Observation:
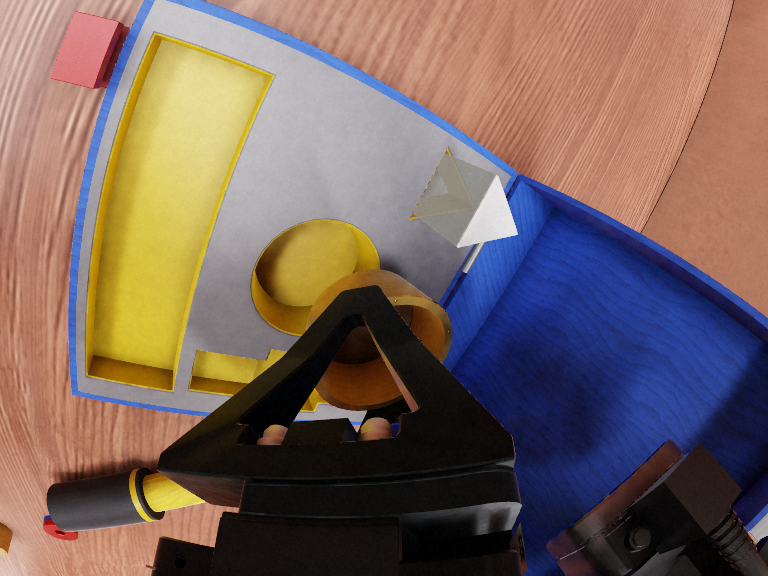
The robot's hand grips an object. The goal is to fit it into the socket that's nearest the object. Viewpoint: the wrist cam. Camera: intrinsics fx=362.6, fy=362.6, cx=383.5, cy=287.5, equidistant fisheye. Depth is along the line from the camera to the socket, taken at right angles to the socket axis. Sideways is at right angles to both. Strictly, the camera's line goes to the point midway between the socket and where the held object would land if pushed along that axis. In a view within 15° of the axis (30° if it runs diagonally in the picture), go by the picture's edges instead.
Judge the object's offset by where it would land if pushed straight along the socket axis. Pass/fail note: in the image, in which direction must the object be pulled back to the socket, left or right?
Left
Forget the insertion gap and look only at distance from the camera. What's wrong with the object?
Too far from the camera.
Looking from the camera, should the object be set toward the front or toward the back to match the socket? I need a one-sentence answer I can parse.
It should be set toward the front.
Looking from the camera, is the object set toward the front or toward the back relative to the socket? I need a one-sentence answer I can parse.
It is set toward the back.
